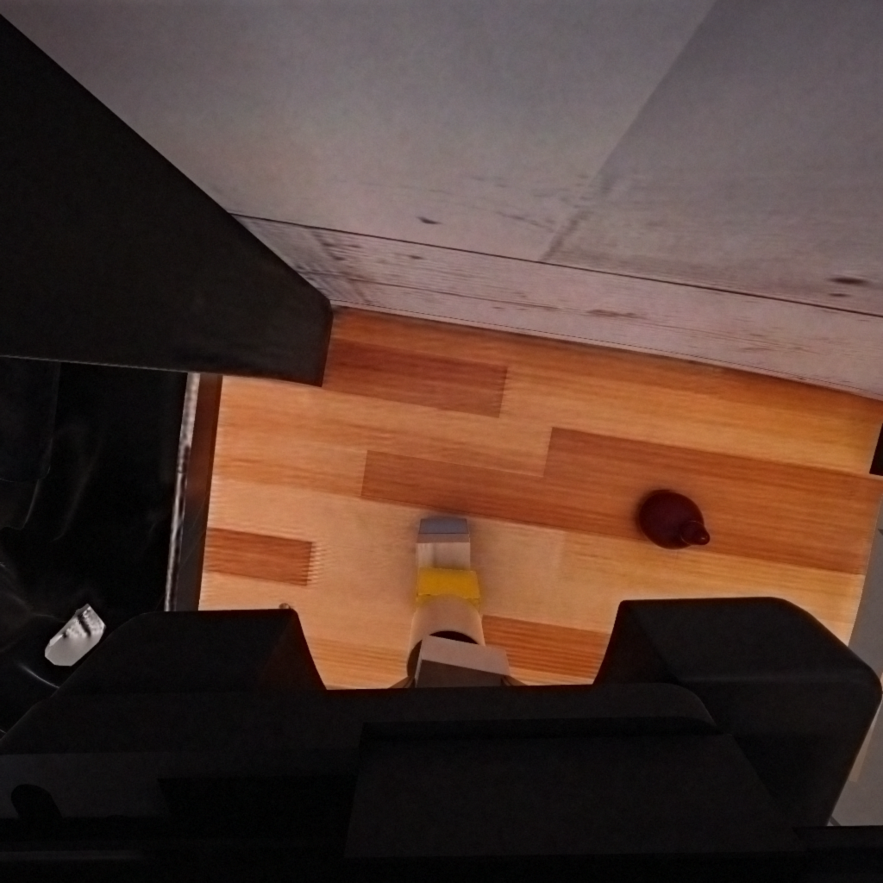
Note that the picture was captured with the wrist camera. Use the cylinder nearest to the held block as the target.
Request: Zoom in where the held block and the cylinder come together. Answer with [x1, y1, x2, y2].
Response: [350, 550, 560, 760]
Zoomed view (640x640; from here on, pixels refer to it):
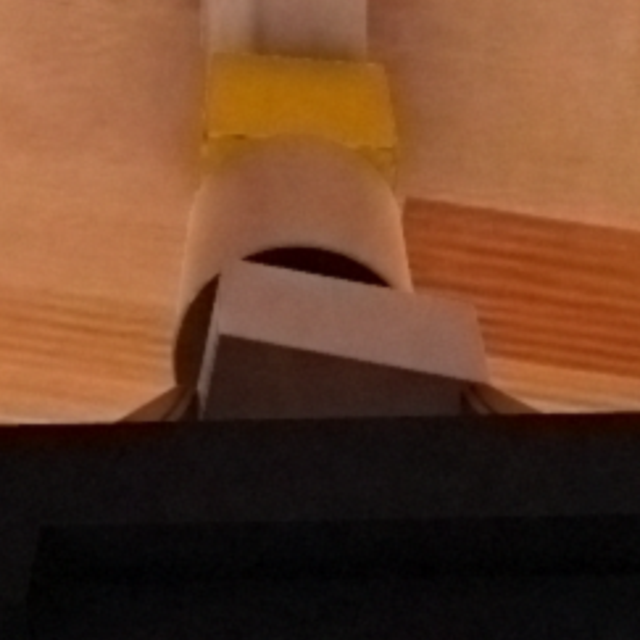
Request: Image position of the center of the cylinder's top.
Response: (297, 363)
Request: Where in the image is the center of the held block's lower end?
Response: (324, 393)
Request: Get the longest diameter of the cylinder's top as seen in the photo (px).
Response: 253 px
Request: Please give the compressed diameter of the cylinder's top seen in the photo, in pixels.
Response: 236 px
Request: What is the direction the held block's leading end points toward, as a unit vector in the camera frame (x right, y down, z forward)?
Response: [0.01, -0.11, 0.99]
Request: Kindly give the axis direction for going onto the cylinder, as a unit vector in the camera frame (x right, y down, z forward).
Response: [0.00, -0.10, 0.99]
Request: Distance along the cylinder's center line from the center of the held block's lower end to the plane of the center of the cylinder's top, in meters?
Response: 0.005 m
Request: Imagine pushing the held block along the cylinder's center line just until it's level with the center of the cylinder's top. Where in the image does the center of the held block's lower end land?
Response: (323, 366)
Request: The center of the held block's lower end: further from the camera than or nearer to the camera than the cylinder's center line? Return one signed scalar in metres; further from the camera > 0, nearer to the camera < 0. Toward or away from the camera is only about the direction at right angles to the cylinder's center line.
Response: +0.001
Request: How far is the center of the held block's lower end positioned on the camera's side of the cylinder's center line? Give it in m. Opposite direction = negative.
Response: -0.001
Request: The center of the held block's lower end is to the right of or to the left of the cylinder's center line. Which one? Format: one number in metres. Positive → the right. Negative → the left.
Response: +0.003
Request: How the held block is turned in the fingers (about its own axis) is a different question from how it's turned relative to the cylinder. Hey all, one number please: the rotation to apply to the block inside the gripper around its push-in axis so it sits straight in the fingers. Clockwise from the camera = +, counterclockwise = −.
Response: -13°
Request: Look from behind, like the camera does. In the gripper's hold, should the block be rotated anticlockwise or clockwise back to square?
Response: It should be rotated anticlockwise by 13 degrees.
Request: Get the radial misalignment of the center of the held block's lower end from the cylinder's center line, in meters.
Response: 0.003 m
